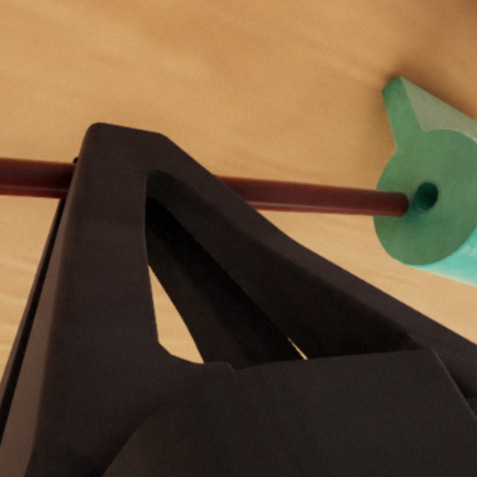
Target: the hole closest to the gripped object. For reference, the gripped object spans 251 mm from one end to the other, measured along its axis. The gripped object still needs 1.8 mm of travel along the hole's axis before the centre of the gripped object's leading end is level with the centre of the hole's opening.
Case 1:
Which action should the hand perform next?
Tilt the gripped object's rear end 10.7° toward the top of the picture and 6.0° further from the camera, pivoting on its leading end. Move the gripped object 4 mm toward the top of the picture and 6 mm nearer to the camera. Then push it straight in.
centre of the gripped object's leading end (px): (398, 204)
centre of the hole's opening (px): (426, 196)
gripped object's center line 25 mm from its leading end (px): (328, 199)
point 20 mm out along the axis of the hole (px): (371, 173)
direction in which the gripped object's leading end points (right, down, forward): [0.73, 0.03, 0.69]
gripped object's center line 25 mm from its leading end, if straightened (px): (328, 176)
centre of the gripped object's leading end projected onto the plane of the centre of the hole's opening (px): (403, 206)
